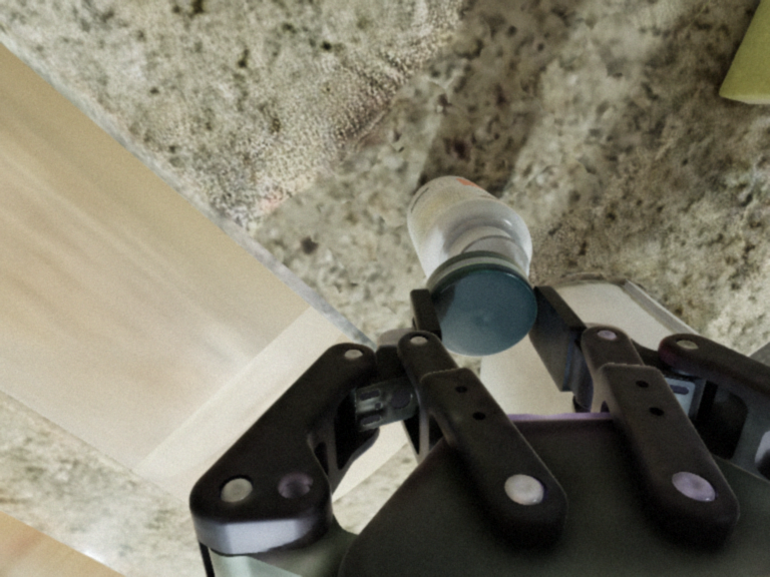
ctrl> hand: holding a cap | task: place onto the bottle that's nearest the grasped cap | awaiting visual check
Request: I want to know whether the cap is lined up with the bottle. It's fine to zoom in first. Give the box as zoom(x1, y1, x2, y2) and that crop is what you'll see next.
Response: zoom(360, 180, 570, 390)
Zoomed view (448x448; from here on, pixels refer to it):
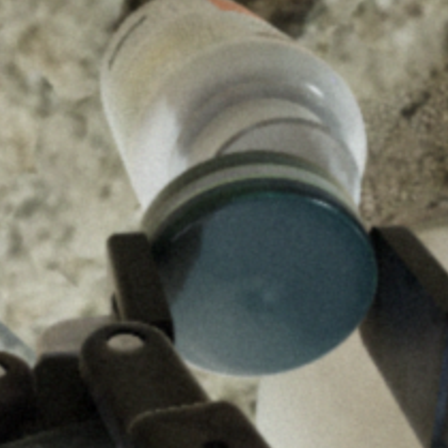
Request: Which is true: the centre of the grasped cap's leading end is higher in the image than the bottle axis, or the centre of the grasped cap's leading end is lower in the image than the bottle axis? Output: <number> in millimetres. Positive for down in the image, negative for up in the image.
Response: 4.2
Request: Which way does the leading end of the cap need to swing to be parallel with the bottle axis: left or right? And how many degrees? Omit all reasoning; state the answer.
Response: left, 4°
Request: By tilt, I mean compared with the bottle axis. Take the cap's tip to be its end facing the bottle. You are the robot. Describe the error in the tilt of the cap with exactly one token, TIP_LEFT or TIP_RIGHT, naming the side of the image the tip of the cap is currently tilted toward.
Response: TIP_RIGHT
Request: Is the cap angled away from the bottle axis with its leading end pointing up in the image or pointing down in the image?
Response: up
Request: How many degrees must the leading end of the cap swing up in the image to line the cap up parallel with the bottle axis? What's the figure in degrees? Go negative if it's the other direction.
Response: -12
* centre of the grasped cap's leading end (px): (246, 247)
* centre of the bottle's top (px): (279, 197)
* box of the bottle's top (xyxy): [197, 116, 361, 272]
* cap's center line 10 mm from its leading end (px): (255, 280)
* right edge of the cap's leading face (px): (359, 249)
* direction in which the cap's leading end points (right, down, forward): [0.02, -0.55, 0.83]
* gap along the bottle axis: 14.5 mm
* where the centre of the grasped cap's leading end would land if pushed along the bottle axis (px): (229, 218)
